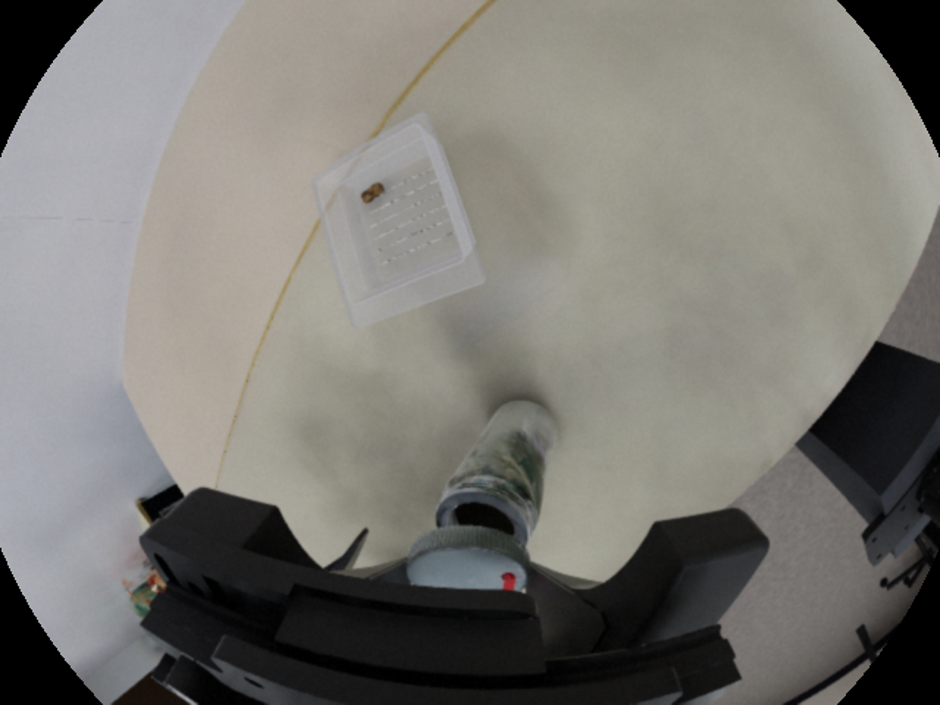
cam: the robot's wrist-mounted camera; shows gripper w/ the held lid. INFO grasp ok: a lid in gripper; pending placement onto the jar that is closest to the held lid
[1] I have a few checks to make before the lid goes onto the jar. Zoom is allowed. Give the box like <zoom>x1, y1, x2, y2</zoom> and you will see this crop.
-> <zoom>350, 450, 560, 660</zoom>
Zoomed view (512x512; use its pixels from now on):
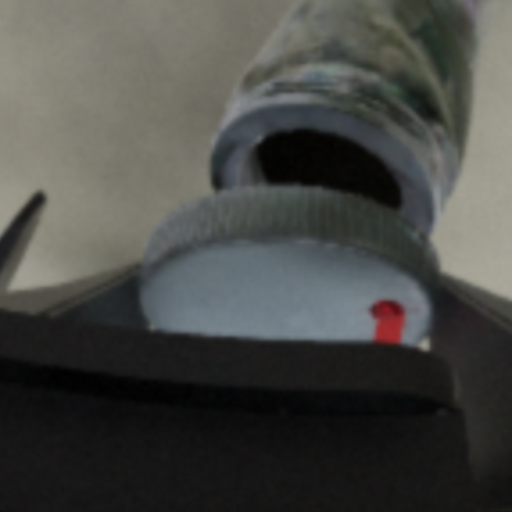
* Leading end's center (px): x=291, y=270
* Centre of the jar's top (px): x=319, y=197
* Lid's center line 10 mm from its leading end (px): x=288, y=316
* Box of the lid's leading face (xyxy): [145, 182, 438, 337]
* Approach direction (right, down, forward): [0.31, -0.21, 0.93]
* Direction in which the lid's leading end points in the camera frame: [0.05, -0.39, 0.92]
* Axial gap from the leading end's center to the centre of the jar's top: 15 mm
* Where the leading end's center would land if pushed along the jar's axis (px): x=315, y=218
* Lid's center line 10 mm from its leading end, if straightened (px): x=273, y=308
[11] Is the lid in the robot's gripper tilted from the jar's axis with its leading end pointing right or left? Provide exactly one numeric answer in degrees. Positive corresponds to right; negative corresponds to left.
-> -16.9
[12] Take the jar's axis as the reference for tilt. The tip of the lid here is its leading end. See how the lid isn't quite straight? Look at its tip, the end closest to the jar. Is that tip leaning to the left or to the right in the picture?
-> Left
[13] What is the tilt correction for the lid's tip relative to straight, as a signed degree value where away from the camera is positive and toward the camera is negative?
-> +5.8°
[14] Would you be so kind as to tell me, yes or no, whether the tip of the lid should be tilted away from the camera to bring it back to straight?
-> Yes
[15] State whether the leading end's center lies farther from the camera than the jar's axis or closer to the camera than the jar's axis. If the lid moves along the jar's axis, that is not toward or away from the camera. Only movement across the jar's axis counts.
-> Farther
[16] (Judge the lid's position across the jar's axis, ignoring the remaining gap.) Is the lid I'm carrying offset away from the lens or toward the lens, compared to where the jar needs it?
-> It's offset away from the lens.
